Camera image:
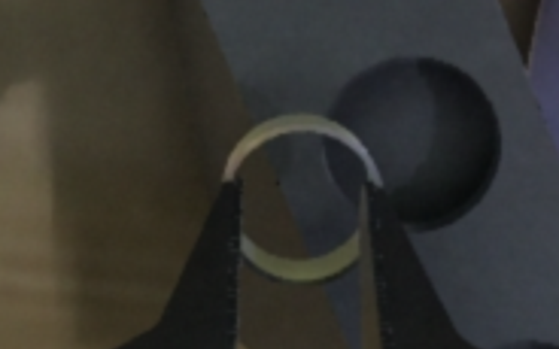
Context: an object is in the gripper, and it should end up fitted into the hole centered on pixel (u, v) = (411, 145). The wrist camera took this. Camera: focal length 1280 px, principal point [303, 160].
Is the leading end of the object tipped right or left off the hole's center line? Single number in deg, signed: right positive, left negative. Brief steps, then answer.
Leading end at [299, 190]
10 mm back along its center line: [302, 204]
If it were straight, that would be at [295, 205]
The difference has a component of 6.7 px right
At about 8.42 px/mm, that's 6.7 / 8.42 = 0.8 mm
Its rear end leans asin(0.8 / 10) = 5° that way, so its leading end points left
Answer: -5

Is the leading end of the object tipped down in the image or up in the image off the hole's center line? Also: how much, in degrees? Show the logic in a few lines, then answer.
Leading end at [299, 190]
10 mm back along its center line: [302, 204]
If it were straight, that would be at [295, 205]
The difference has a component of 0.9 px up in the image
At about 8.27 px/mm, that's 0.9 / 8.27 = 0.1 mm
Its rear end leans asin(0.1 / 10) = 1° that way, so its leading end points down in the image
Answer: Down, 1 degree

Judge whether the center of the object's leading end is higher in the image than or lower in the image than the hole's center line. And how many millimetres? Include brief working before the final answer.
Leading end at [299, 190], hole at [411, 145]
Gap along the axis ≈ 9.2 mm
Pushed straight in, it lands at [302, 178]
Its miss has a component of 33.6 px down in the image
Scale that way ≈ 7.42 px/mm
Offset = 33.6 / 7.42 = 4.5 mm
Answer: Lower, 4.5 mm
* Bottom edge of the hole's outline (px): [410, 233]
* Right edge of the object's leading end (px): [376, 190]
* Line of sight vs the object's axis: 10 degrees
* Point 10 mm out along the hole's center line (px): [414, 157]
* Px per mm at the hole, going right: 7.6
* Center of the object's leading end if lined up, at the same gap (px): [414, 156]
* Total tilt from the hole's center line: 5 degrees
